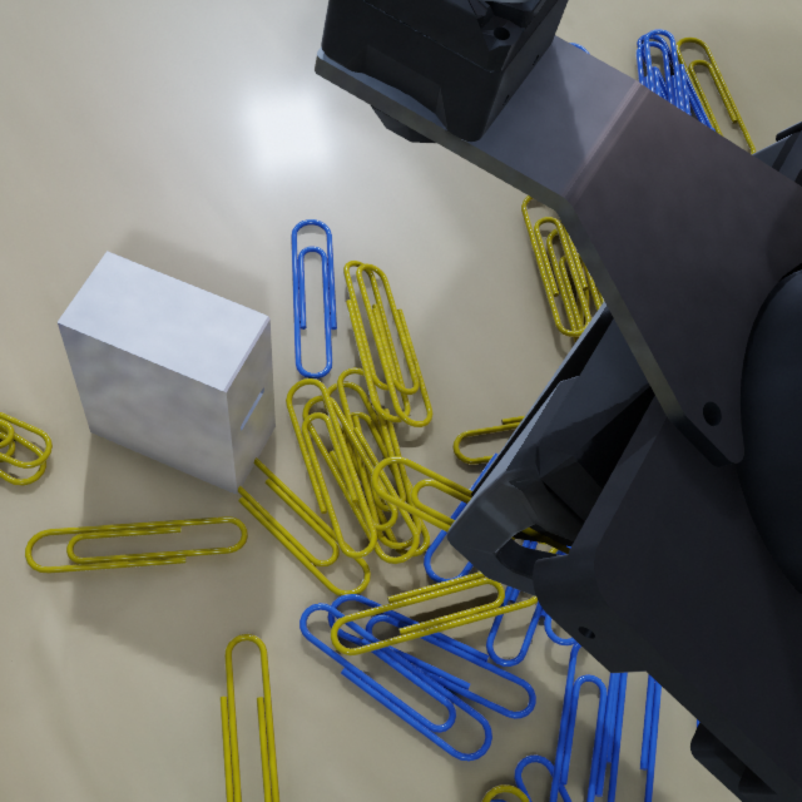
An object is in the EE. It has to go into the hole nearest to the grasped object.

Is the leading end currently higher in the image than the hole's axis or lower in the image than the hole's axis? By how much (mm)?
lower, 1.8 mm
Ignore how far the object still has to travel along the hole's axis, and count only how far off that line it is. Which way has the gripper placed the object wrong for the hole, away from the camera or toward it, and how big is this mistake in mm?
Toward the camera, 5.5 mm.
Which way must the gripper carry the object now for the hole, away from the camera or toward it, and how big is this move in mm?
Away from the camera, 5.5 mm.
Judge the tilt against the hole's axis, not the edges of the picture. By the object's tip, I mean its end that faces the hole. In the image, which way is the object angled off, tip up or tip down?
Tip up
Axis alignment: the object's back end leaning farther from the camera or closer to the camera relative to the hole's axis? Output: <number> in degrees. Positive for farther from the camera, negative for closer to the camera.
-3
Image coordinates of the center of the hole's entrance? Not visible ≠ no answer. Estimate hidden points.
[252, 408]
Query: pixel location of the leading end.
[374, 468]
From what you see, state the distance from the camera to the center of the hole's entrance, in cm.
29.4 cm
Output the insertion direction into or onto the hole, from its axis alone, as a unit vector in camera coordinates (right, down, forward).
[-0.92, -0.37, 0.16]
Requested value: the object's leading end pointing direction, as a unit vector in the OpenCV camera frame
[-0.88, -0.43, 0.21]
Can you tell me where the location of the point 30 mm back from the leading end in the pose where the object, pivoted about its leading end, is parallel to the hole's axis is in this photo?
[503, 521]
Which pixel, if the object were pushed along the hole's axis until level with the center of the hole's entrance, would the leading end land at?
[243, 413]
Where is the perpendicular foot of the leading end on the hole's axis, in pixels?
[381, 462]
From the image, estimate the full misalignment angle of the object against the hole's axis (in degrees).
5°
